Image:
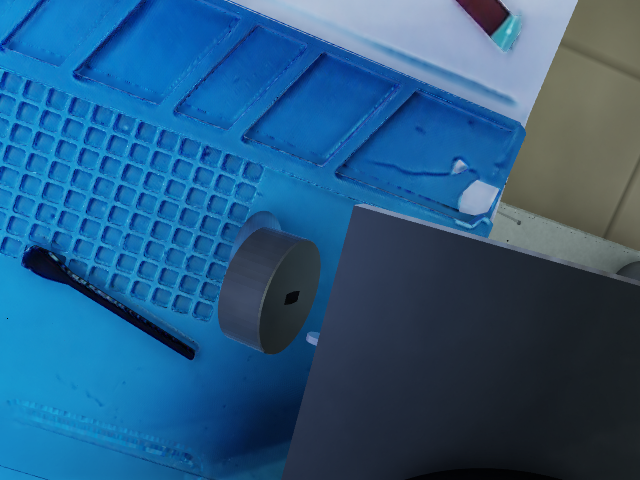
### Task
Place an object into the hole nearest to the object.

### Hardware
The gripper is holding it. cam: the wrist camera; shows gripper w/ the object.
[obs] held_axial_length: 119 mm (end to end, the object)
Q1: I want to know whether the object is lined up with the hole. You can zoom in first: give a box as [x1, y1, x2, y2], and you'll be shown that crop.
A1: [210, 280, 320, 390]
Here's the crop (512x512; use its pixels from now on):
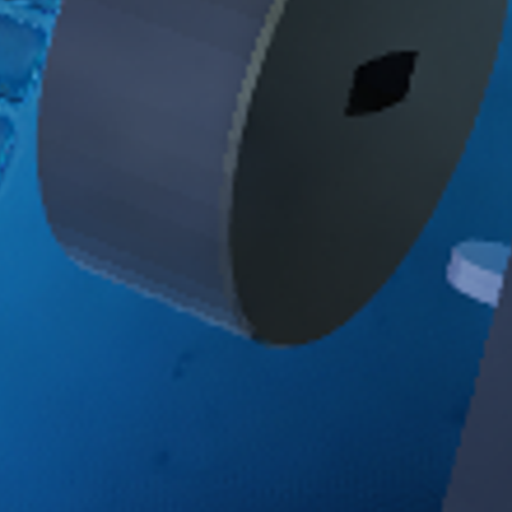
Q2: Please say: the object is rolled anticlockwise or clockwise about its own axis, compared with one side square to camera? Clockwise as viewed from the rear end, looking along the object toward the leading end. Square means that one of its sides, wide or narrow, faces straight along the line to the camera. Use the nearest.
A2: Anticlockwise
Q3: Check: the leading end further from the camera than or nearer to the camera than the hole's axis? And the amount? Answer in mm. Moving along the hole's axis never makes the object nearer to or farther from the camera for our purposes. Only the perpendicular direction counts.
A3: 2.7 mm nearer
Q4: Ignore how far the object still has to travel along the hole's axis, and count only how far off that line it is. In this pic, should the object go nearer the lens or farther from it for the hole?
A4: Farther
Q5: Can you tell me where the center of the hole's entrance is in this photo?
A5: (382, 83)
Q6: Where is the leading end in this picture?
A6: (459, 258)
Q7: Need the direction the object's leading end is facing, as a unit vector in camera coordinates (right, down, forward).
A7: [-0.89, -0.28, 0.37]
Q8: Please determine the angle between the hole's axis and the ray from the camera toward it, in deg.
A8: 67
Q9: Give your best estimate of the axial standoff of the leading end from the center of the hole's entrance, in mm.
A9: 10.6
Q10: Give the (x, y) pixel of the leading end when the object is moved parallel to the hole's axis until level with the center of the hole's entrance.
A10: (318, 202)
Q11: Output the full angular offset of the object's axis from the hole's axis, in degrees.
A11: 1
